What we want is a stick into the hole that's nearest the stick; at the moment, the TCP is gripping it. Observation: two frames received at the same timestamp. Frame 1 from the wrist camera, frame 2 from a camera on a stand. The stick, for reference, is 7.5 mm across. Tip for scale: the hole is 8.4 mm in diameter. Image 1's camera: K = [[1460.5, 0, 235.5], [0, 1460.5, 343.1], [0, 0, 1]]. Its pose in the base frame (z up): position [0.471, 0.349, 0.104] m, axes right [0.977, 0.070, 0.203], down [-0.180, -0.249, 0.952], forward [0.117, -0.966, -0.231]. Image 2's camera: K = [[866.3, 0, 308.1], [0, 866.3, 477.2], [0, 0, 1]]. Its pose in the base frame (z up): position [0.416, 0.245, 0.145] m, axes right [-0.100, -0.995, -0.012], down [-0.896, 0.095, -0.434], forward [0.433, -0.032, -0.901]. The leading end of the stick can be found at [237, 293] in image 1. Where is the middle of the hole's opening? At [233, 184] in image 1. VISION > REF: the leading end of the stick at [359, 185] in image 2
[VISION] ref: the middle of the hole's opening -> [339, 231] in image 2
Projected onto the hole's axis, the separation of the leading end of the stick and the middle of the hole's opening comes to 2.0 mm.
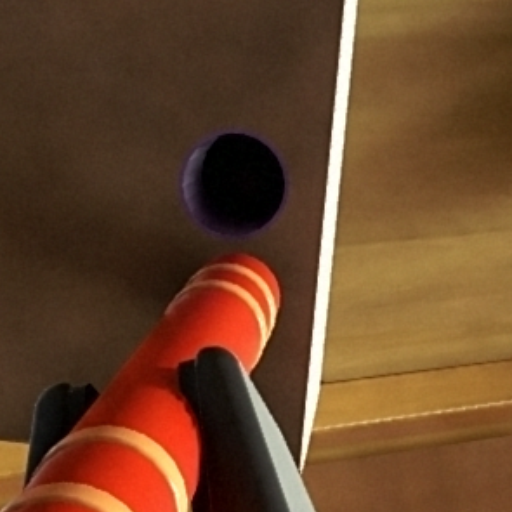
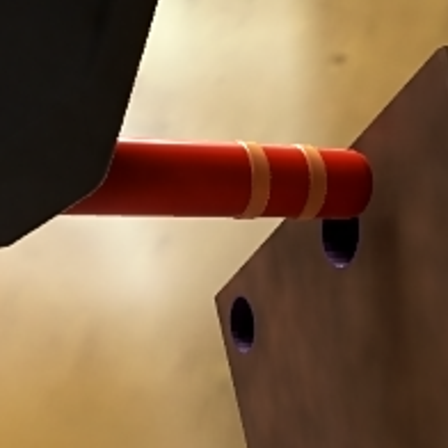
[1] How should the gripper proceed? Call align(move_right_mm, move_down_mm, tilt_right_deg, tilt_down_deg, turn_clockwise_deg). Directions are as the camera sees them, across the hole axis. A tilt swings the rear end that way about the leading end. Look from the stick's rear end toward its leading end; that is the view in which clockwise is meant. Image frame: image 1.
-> align(-0.6, -8.8, 1, -3, 0)
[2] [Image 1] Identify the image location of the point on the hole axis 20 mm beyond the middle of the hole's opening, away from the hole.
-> [204, 207]
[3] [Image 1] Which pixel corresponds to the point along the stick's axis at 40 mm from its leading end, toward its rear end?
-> [150, 433]
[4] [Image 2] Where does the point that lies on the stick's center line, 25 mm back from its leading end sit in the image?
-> [149, 177]
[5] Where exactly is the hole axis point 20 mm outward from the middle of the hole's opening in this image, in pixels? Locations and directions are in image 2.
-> [185, 232]
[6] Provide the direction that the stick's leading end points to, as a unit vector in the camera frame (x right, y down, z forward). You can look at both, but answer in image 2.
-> [0.84, -0.15, 0.52]
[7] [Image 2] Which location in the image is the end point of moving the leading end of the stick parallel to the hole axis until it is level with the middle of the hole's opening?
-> [374, 185]
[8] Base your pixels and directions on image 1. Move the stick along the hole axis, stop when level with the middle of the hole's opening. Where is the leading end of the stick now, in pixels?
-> [240, 289]
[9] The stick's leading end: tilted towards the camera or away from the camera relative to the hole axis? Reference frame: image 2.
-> Away
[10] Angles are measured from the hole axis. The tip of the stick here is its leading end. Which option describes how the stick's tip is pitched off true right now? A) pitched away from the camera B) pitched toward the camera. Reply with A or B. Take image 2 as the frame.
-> A
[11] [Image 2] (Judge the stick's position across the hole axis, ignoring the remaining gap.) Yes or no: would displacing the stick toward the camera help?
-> No
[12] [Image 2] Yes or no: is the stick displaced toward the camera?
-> Yes
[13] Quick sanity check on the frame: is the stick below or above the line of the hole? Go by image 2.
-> Above
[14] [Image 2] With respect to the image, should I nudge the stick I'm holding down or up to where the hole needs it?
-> down
